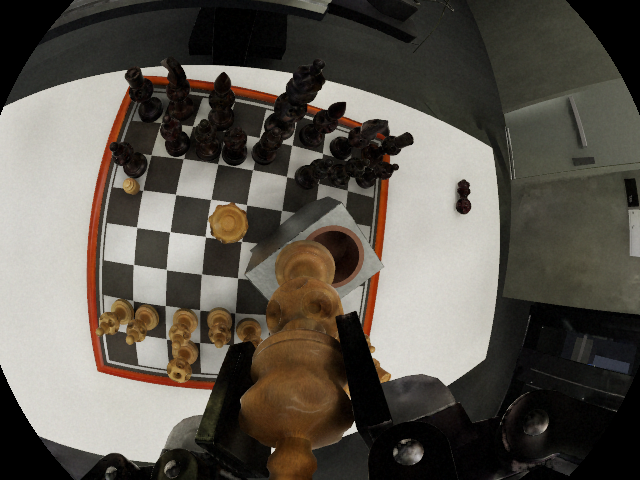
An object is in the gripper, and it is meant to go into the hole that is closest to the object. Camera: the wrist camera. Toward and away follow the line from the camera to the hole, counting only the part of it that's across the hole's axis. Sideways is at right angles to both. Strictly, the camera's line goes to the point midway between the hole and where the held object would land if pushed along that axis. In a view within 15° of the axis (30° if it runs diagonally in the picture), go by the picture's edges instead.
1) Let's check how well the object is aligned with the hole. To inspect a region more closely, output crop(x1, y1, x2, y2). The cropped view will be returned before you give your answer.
crop(90, 100, 470, 480)
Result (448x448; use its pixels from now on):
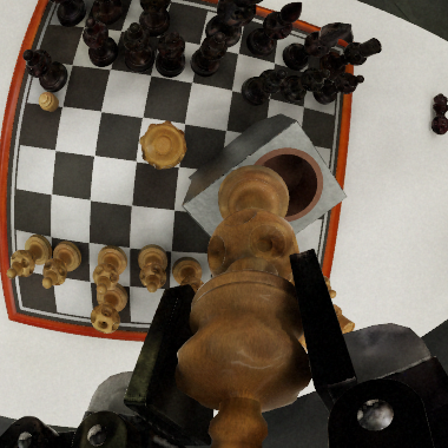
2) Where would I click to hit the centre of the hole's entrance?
(285, 186)
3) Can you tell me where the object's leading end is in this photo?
(253, 197)
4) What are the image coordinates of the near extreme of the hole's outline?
(273, 156)
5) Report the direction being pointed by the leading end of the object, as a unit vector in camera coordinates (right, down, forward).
[-0.07, -0.26, 0.96]
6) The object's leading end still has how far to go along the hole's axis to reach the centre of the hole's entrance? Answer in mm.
27.0 mm
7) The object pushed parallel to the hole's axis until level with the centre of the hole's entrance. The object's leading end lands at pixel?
(249, 181)
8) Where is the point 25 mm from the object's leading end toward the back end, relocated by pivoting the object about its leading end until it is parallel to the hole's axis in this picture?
(258, 219)
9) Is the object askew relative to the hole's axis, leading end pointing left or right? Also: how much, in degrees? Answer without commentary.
4° right
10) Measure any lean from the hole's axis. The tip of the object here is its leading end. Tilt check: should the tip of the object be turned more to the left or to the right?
left
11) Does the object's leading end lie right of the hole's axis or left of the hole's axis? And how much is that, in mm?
18.9 mm left
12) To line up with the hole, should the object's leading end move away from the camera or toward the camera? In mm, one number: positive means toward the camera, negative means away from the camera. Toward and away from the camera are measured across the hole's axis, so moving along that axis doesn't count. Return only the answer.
-12.3
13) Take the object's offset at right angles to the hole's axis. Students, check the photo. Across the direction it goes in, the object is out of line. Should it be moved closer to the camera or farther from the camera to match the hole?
Farther
